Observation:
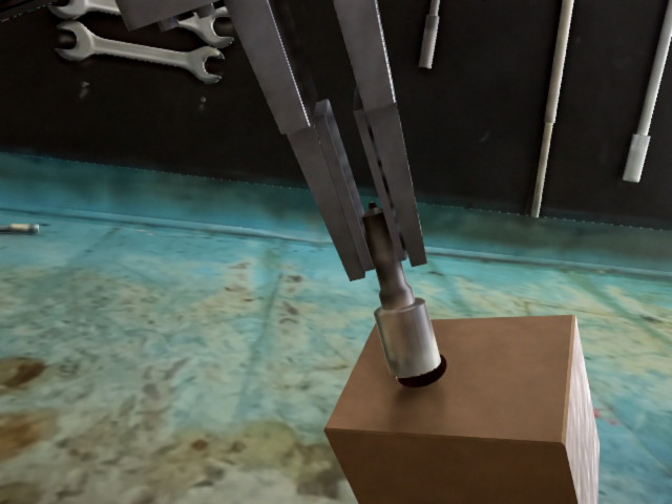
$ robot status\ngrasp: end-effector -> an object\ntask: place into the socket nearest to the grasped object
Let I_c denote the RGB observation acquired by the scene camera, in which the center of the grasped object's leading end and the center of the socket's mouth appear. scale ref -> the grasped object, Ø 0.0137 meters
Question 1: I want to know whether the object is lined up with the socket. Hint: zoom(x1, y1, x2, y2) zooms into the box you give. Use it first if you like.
zoom(260, 130, 600, 470)
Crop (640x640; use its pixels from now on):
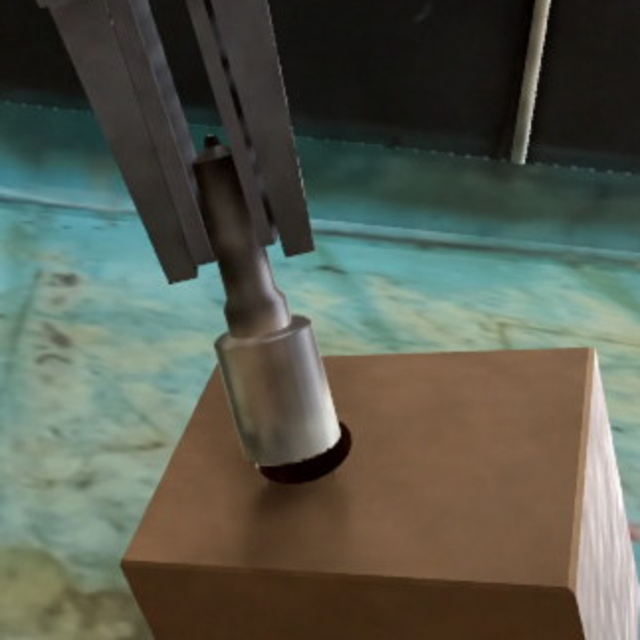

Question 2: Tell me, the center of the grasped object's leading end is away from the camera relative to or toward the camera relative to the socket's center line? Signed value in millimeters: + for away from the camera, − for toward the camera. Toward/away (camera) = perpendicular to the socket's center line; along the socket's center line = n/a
-5.9

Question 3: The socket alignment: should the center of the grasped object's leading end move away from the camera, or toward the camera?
Away

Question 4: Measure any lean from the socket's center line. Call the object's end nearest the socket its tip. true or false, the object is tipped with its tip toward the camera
true

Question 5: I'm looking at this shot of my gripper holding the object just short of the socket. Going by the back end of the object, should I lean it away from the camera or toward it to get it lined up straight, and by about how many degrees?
Toward the camera, 20°

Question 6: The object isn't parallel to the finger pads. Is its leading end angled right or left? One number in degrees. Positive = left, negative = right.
0

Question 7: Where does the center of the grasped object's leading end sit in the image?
[292, 446]

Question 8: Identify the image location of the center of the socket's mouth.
[302, 448]

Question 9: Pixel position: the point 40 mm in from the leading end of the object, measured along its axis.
[219, 171]

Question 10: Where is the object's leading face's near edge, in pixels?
[299, 462]

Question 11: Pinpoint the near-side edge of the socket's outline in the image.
[314, 480]

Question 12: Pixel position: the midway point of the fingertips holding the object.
[237, 233]

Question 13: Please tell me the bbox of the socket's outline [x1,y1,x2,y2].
[254, 415, 352, 484]

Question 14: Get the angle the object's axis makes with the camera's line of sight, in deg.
71 degrees

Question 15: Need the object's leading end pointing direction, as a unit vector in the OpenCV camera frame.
[0.26, 0.96, 0.12]

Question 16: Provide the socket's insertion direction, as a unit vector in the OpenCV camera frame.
[0.33, 0.83, 0.45]

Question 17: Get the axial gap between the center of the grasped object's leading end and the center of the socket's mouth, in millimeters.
5.8 mm

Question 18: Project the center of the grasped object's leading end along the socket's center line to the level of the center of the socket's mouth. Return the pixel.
[303, 476]

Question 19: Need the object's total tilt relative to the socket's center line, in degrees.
21 degrees
